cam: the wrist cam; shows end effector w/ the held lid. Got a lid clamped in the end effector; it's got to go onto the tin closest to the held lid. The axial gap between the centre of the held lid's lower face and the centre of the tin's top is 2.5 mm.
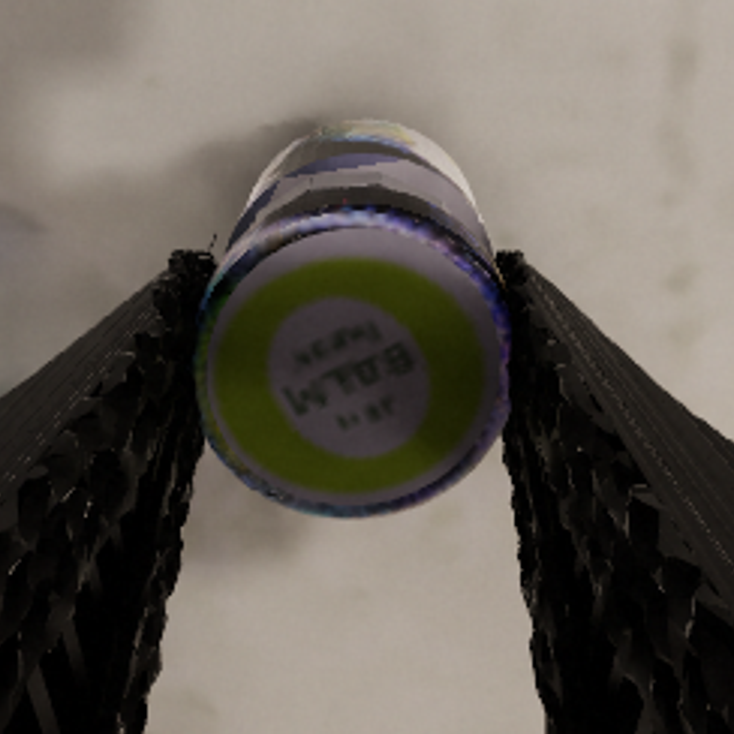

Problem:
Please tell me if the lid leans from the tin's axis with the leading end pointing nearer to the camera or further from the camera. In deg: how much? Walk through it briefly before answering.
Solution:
If it were straight, the lid would be seen about 33° from end-on
It's seen about 32° from end-on
Its tail end leans 33 - 32 = 1° nearer to the camera, so its leading end points further from the camera
=> Further, 1°
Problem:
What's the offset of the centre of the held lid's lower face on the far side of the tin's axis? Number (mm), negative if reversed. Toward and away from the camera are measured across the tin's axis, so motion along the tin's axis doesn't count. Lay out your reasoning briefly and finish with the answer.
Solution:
Leading end at (352, 339), tin at (355, 310)
Gap along the axis ≈ 2.5 mm
Pushed straight on, it lands at (353, 328)
Its miss has a component of 17.3 px further from the camera
Scale that way ≈ 6.97 px/mm
Offset = 17.3 / 6.97 = 2.5 mm
=> +2.5
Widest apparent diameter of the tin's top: 263 px
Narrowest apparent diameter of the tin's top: 242 px
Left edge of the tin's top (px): (222, 303)
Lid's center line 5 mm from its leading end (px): (351, 362)
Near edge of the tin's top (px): (360, 183)
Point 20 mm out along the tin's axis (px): (350, 416)
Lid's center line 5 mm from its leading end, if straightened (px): (351, 363)
